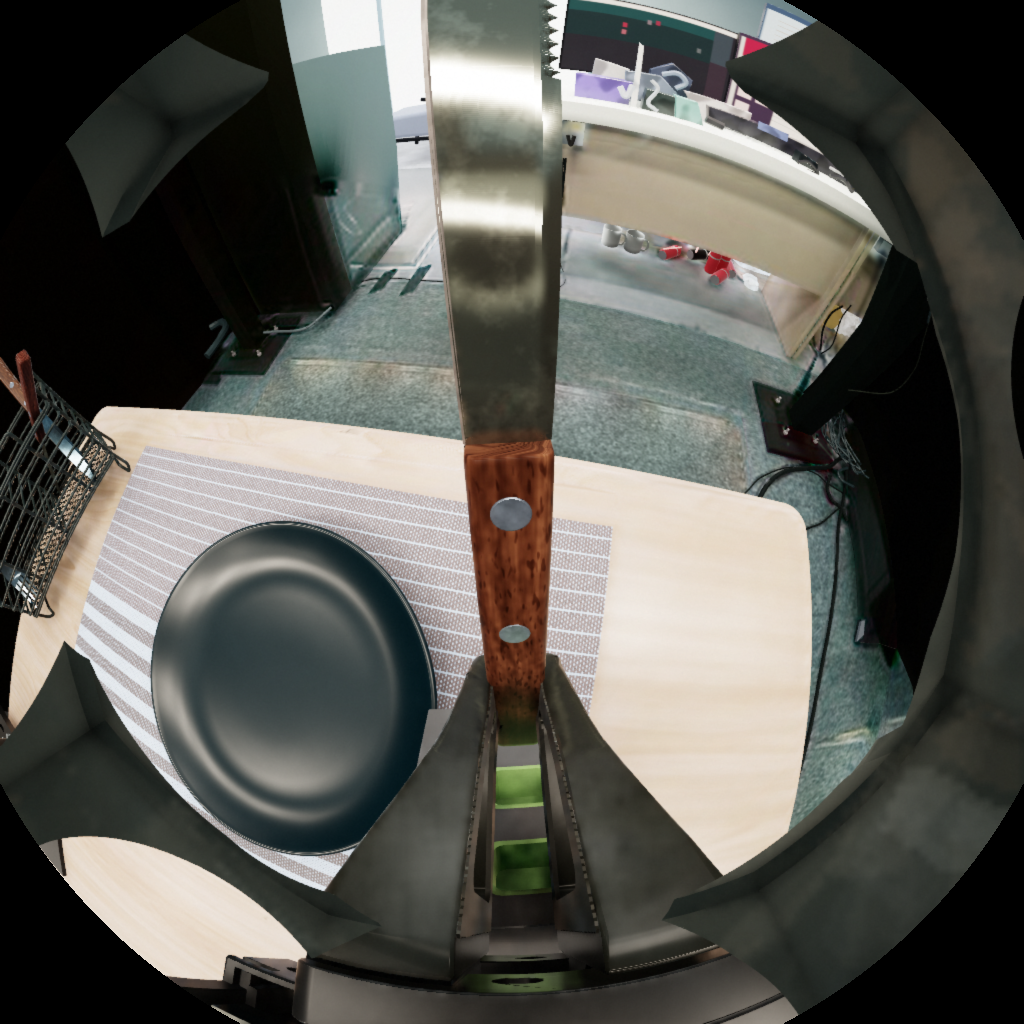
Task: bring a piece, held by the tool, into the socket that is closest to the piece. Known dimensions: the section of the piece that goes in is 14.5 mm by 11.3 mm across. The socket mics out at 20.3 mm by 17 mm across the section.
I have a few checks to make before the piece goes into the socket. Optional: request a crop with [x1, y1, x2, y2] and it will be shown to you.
[390, 570, 690, 870]
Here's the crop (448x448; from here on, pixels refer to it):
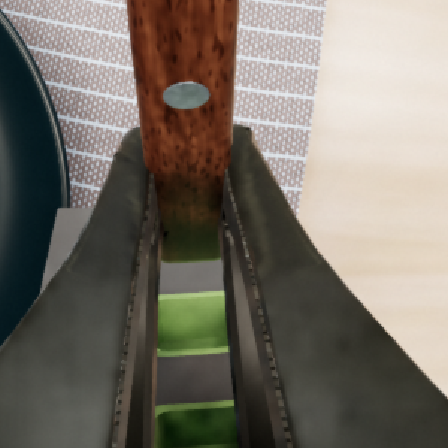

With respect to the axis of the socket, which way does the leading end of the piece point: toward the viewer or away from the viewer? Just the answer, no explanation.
Away

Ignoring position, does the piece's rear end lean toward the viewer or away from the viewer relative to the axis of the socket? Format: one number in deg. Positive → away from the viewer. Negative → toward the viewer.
-27

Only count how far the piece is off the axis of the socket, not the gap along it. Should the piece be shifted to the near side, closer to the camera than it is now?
Yes

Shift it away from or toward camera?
Toward

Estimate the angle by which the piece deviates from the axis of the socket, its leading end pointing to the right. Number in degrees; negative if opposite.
0
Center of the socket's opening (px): (194, 322)
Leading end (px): (190, 242)
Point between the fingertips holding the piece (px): (188, 148)
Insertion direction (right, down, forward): [0.04, 0.98, 0.18]
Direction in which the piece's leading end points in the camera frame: [0.02, 0.80, 0.60]
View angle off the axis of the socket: 40 degrees
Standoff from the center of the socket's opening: 25 mm
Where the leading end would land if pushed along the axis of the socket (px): (193, 317)
